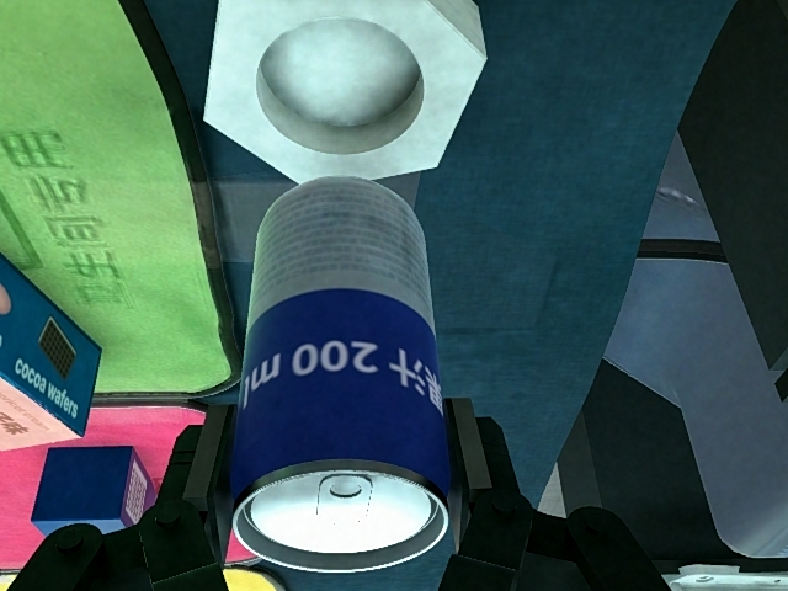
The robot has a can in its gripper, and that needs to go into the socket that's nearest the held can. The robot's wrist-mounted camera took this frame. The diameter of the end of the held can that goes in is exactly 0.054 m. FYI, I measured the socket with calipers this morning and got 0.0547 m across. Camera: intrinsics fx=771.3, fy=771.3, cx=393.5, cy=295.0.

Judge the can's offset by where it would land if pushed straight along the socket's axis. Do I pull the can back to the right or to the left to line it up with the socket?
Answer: left

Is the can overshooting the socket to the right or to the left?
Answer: right

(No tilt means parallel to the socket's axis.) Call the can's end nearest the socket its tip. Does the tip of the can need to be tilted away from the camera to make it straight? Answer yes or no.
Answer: no

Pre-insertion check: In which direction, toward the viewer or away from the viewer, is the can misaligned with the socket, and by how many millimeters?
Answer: Away from the viewer, 29.1 mm

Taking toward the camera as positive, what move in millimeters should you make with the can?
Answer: 29.1 mm
